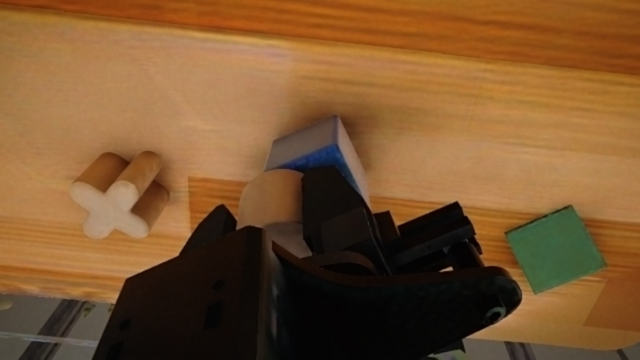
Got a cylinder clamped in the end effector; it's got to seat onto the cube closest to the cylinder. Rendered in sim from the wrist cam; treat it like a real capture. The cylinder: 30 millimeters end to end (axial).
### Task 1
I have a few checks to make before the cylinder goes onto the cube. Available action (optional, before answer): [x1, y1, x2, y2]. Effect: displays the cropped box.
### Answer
[150, 20, 430, 300]
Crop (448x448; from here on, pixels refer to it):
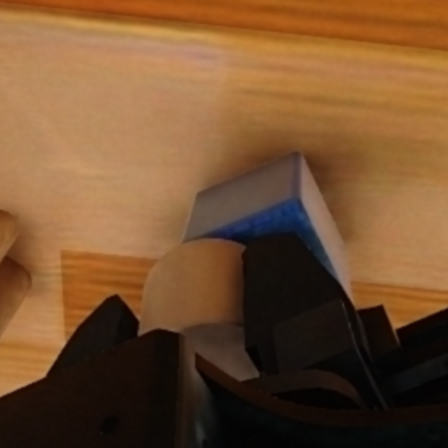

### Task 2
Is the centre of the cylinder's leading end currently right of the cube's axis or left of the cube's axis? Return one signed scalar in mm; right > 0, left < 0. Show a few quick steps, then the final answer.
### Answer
Leading end at [211, 295], cube at [267, 283]
Gap along the axis ≈ 2.4 mm
Pushed straight on, it lands at [213, 289]
Its miss has a component of 52.3 px left
Scale that way ≈ 4.6 px/mm
Offset = 52.3 / 4.6 = 11.4 mm
=> -11.4

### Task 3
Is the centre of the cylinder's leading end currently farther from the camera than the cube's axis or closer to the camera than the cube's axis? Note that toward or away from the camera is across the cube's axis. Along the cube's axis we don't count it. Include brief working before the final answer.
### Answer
Leading end at [211, 295], cube at [267, 283]
Gap along the axis ≈ 2.4 mm
Pushed straight on, it lands at [213, 289]
Its miss has a component of 14.9 px farther from the camera
Scale that way ≈ 3.87 px/mm
Offset = 14.9 / 3.87 = 3.9 mm
=> farther

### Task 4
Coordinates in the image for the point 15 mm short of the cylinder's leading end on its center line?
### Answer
[212, 337]

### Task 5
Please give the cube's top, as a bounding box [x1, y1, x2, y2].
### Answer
[174, 200, 356, 356]

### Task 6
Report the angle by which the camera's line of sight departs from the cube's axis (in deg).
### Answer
32

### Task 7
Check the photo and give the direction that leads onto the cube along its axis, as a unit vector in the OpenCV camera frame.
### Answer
[0.05, -0.50, 0.87]

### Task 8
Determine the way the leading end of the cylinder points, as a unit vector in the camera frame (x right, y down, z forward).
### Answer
[-0.08, -0.50, 0.86]

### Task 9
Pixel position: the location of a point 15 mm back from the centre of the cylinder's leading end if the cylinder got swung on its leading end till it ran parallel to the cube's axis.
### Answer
[202, 337]
